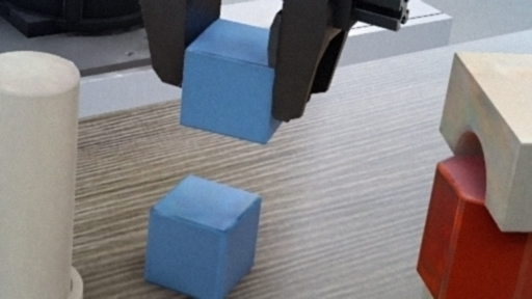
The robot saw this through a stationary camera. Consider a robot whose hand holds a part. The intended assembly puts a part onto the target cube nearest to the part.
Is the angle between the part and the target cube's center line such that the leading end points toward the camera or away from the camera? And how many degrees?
away, 1 degree

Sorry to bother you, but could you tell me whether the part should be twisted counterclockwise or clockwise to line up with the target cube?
Clockwise

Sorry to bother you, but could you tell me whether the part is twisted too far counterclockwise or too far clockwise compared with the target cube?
Counterclockwise

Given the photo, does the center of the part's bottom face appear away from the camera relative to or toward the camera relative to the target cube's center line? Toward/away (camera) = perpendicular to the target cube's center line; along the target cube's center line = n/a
toward

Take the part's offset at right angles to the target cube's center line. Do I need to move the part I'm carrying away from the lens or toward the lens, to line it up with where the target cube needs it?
I need to move it away from the lens.

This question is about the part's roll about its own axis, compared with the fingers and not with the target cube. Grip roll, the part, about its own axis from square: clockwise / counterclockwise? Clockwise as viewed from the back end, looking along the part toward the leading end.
counterclockwise

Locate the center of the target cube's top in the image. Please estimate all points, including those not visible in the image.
(206,202)

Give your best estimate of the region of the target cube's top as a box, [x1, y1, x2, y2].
[147, 172, 263, 234]

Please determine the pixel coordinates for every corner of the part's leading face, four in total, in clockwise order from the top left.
(210,89), (293,109), (265,147), (177,125)

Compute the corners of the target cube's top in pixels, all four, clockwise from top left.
(147,209), (188,172), (263,195), (226,234)

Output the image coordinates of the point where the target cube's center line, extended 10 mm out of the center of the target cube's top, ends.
(209,176)

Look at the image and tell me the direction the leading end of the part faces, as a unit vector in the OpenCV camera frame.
[-0.11, 0.88, 0.47]

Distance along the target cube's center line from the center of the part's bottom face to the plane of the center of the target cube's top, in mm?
34 mm

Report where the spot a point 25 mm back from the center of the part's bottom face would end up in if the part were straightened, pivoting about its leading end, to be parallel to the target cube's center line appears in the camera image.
(244,46)

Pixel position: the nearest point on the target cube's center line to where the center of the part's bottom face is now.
(216,111)

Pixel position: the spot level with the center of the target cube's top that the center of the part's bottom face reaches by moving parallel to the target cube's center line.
(226,207)
